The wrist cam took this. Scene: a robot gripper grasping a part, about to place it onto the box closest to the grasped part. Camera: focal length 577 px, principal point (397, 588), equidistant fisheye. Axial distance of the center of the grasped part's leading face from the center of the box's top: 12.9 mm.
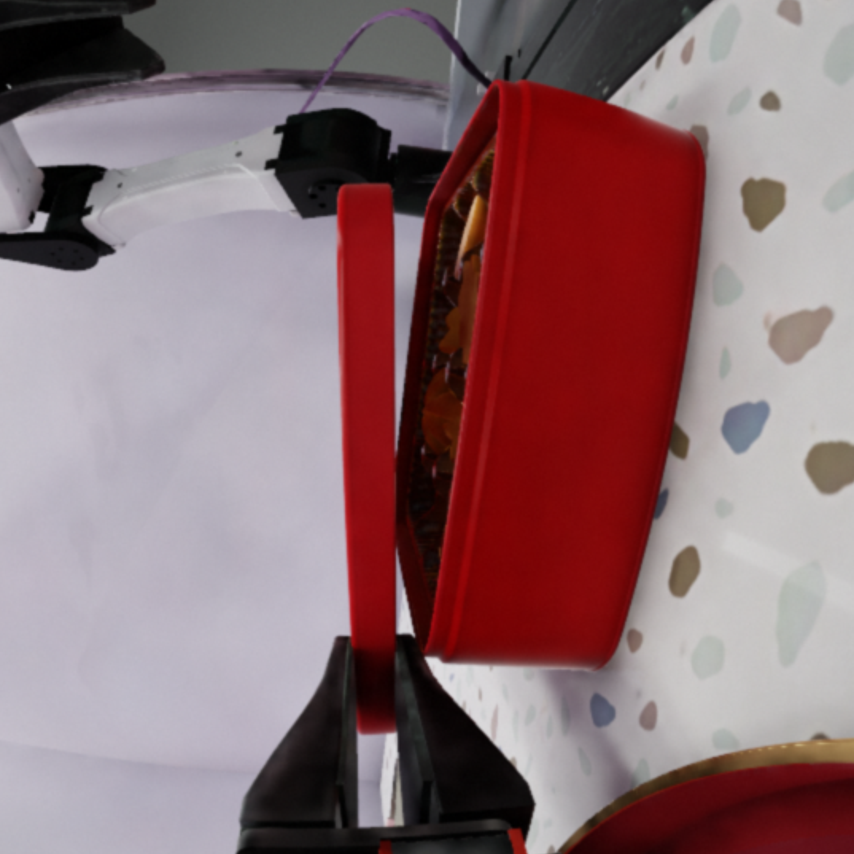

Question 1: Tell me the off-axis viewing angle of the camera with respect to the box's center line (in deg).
83°
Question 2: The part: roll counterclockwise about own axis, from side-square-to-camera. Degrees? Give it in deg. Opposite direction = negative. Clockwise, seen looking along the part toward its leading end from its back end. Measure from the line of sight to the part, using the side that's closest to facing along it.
-14
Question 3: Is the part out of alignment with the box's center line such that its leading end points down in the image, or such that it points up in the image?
up
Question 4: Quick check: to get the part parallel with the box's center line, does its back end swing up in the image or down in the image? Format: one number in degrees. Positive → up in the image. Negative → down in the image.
7
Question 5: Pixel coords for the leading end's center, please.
(385, 437)
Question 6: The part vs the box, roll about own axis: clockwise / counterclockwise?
clockwise
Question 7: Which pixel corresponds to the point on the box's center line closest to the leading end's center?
(394, 360)
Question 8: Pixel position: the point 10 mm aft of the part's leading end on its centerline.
(361, 438)
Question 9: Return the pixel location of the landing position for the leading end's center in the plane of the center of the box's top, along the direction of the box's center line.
(415, 440)
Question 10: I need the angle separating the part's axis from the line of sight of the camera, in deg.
88°
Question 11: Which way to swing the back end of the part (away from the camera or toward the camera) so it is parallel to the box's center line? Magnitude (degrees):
toward, 1°
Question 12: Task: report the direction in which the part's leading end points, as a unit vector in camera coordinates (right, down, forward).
[1.00, -0.03, 0.05]
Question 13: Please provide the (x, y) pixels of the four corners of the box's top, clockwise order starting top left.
(506, 56), (423, 682), (389, 514), (425, 204)
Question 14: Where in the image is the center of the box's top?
(426, 363)
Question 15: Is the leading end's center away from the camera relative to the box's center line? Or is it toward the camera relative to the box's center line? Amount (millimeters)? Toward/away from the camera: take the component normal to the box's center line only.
Unclear from this view: probably between 5 mm toward and 14 mm away. A closer look or another angle would help.
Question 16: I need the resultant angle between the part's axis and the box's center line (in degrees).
7°
